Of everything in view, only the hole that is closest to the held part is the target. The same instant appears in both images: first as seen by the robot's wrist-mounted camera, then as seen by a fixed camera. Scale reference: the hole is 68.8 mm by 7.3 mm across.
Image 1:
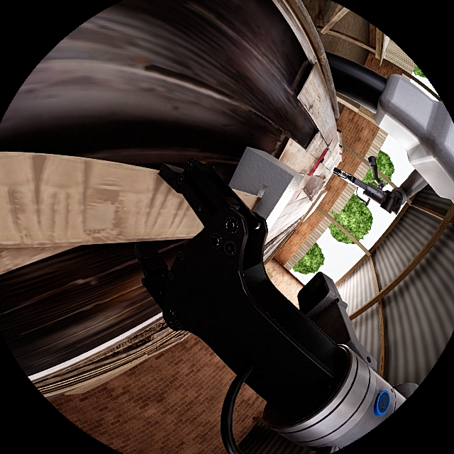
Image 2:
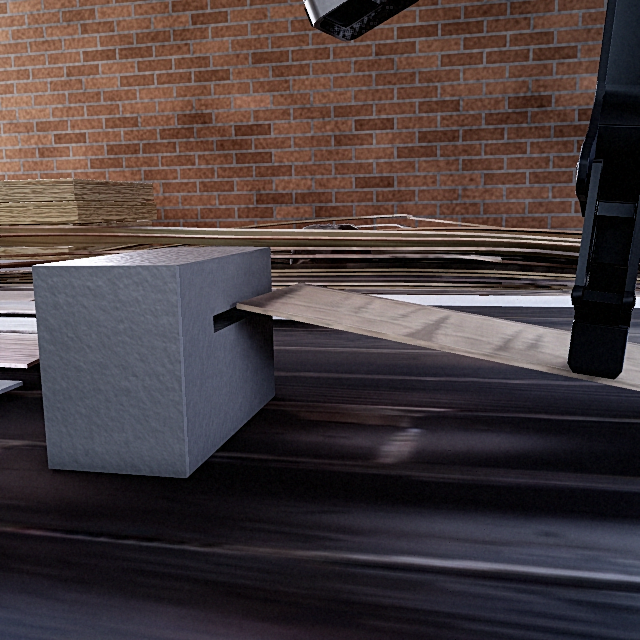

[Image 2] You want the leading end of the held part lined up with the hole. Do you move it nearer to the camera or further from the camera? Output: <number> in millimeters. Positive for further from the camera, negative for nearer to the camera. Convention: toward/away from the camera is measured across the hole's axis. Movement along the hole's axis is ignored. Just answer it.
-12.6

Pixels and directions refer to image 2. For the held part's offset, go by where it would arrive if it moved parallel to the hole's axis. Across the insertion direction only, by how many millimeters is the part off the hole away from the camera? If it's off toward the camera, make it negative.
+12.6 mm

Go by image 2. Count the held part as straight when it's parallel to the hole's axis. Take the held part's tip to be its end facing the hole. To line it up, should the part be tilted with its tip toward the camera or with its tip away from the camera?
Tilt it 10.1° with its tip toward the camera.

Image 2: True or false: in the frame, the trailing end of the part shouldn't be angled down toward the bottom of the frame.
True

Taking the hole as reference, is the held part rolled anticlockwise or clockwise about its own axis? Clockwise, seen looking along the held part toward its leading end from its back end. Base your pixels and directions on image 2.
anticlockwise

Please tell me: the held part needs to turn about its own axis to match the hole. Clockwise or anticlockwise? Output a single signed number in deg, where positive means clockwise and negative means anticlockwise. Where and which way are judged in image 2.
+3.0
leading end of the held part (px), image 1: (249, 216)
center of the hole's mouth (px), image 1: (254, 205)
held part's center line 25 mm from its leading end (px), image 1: (239, 215)
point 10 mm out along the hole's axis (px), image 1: (250, 206)
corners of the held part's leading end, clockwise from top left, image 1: (261, 197), (262, 198), (239, 234), (237, 233)
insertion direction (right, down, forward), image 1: [0.61, -0.24, 0.75]
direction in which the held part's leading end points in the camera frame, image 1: [0.61, -0.01, 0.79]
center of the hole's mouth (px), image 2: (240, 312)
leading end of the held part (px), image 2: (271, 294)
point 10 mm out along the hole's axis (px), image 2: (261, 312)
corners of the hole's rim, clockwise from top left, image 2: (213, 316), (262, 295), (262, 309), (213, 333)
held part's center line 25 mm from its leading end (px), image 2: (318, 303)
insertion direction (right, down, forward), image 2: [-0.98, -0.02, 0.22]
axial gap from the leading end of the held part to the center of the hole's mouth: 10.9 mm
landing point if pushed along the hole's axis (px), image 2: (249, 294)
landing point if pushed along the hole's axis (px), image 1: (253, 215)

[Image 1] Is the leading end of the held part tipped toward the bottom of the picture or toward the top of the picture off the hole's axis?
down

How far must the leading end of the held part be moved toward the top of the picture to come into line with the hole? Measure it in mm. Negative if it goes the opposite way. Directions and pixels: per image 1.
+13.7
